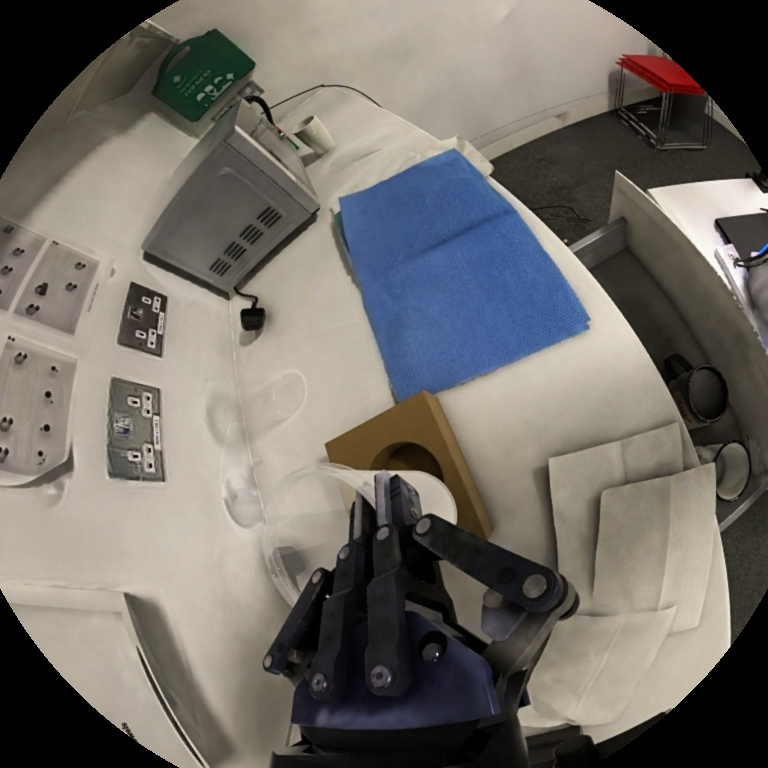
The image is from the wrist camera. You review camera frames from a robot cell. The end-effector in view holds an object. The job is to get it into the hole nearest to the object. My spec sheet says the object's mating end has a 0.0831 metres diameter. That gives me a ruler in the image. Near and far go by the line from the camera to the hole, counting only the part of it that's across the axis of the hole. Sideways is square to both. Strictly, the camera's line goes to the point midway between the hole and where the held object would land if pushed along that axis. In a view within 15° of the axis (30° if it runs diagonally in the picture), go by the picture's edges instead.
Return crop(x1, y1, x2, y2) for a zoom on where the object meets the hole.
crop(270, 390, 530, 650)
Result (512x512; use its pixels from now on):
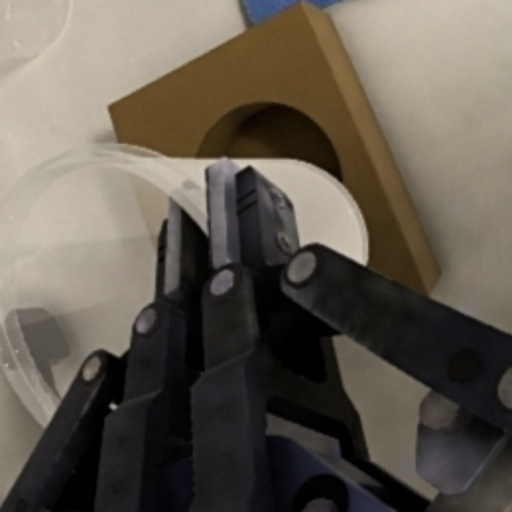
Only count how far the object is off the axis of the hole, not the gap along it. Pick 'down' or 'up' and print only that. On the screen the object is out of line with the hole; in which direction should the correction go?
up
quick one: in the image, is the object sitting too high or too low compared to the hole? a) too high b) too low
b
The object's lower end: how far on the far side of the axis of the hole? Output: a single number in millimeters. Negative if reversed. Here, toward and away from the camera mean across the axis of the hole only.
-13.1
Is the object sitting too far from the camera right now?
No
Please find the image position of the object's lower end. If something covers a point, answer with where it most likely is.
(284, 243)
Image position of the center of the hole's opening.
(263, 183)
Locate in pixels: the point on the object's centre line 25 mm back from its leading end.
(260, 255)
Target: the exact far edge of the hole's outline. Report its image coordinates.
(196, 205)
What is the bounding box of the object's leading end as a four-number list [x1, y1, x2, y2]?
[207, 158, 369, 324]
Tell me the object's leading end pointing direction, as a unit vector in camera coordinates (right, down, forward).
[0.47, 0.20, 0.86]
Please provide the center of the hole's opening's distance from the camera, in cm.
30.7 cm
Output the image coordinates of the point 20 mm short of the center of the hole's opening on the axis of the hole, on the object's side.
(245, 186)
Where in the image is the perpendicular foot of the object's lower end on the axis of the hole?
(238, 188)
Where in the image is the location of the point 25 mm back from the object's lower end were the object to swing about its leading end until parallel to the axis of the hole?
(261, 254)
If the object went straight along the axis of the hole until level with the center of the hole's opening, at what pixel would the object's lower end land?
(305, 233)
